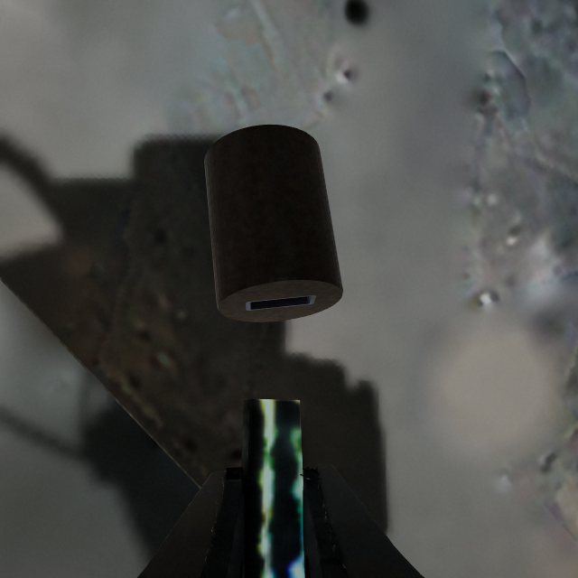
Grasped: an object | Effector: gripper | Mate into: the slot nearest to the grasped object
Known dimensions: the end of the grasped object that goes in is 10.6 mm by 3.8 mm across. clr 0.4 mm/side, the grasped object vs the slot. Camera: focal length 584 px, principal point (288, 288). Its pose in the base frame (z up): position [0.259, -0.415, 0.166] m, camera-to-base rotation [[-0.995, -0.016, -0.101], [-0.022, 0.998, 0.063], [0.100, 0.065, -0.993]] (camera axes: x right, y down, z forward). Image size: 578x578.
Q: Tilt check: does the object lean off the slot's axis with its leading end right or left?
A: right
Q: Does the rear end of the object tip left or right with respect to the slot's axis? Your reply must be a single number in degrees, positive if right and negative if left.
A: -6
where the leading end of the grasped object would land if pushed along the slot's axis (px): (261, 304)
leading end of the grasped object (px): (271, 400)
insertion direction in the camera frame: [-0.12, -0.93, 0.34]
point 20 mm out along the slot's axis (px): (294, 410)
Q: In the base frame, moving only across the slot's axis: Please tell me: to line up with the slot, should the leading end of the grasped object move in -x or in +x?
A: -x
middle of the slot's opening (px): (280, 303)
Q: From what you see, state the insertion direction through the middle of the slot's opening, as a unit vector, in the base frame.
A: [0.10, -0.91, -0.41]
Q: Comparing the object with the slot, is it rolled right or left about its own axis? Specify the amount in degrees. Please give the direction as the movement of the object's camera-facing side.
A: 20 deg right
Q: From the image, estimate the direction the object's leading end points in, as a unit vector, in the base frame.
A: [0.00, -0.94, -0.35]
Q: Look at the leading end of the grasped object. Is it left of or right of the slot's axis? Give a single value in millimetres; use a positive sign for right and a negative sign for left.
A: -4
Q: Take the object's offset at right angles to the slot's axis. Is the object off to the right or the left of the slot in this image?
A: The left
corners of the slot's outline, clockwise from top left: (250, 302), (311, 295), (309, 303), (250, 309)
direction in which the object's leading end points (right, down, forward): [-0.01, -0.96, 0.29]
